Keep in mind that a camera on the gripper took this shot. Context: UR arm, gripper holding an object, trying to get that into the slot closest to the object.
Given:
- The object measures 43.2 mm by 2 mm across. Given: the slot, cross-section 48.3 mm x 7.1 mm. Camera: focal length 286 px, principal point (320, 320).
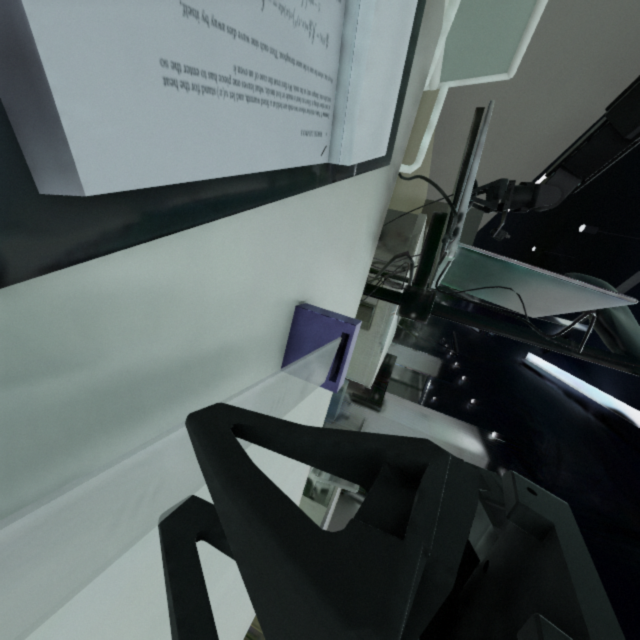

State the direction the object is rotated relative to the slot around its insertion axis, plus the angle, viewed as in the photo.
clockwise, 6°

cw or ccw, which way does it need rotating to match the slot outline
ccw

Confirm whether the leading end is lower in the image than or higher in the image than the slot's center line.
higher

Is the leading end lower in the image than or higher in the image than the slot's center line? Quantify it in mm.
2.7 mm higher

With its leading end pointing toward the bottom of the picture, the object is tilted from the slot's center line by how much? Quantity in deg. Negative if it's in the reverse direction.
+1
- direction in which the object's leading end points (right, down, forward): [0.38, -0.12, 0.92]

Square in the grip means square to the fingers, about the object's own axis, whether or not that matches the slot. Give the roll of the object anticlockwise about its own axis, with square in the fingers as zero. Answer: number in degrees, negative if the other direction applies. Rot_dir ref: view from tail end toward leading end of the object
0
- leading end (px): (332, 360)
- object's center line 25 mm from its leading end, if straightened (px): (322, 368)
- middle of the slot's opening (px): (338, 357)
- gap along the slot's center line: 17.0 mm
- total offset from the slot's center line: 3.1 mm
